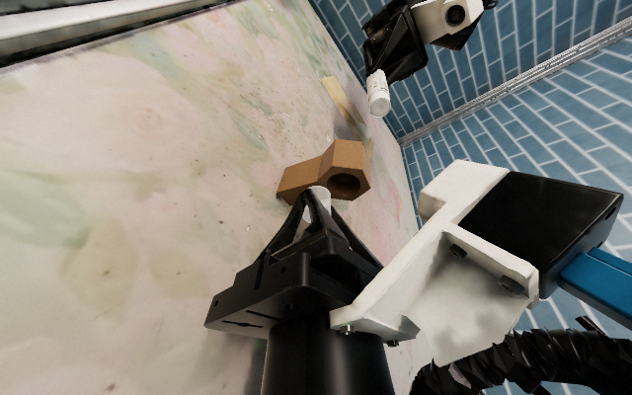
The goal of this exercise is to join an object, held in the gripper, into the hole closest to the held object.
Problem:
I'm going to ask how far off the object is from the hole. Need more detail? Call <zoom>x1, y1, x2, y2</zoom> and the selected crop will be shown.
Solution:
<zoom>270, 110, 400, 240</zoom>
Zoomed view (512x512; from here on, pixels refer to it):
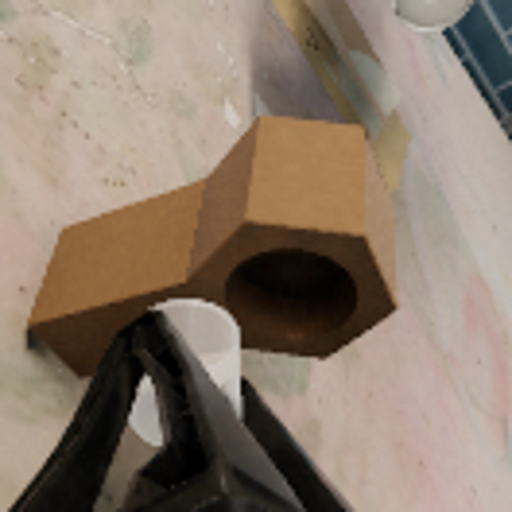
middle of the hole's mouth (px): x=289, y=297
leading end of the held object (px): x=186, y=337
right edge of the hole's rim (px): x=356, y=305
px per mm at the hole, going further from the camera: 2.9
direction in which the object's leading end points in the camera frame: [0.02, -0.72, 0.70]
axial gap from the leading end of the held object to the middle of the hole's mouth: 7.4 mm
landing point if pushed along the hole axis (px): x=190, y=314
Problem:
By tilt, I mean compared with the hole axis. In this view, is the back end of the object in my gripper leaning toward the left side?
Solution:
No
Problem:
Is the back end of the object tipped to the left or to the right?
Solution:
right
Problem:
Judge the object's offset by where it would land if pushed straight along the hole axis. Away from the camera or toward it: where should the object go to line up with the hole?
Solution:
Toward it
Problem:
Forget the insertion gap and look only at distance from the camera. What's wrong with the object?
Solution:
Too far from the camera.
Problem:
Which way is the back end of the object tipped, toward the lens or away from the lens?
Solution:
Toward the lens
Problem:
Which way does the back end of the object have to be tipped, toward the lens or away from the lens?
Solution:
Away from the lens
